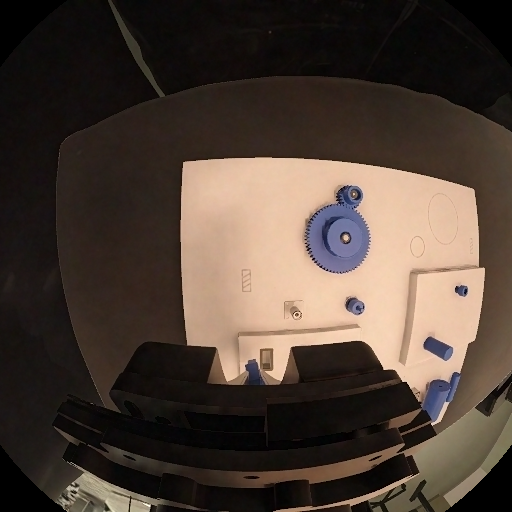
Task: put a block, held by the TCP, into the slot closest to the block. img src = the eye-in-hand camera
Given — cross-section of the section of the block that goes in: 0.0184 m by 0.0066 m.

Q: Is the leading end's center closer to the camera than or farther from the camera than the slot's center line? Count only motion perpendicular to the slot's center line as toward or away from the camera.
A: Closer

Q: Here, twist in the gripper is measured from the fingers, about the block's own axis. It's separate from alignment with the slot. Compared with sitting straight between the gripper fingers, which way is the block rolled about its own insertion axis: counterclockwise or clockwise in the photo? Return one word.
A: counterclockwise

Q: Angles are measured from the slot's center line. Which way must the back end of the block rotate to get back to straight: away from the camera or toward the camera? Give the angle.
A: Away from the camera, 4°

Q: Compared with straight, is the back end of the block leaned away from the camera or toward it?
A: Toward the camera

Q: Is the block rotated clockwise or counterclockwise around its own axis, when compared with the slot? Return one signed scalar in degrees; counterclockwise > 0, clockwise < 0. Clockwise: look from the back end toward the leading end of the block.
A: 13

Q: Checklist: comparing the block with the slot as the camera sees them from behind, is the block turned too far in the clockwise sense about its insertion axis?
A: No
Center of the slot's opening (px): [266, 360]
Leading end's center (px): [254, 369]
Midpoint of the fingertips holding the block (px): [253, 375]
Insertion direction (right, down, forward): [-0.01, -0.03, 1.00]
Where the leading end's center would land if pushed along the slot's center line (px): [254, 354]
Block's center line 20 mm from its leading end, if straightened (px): [254, 383]
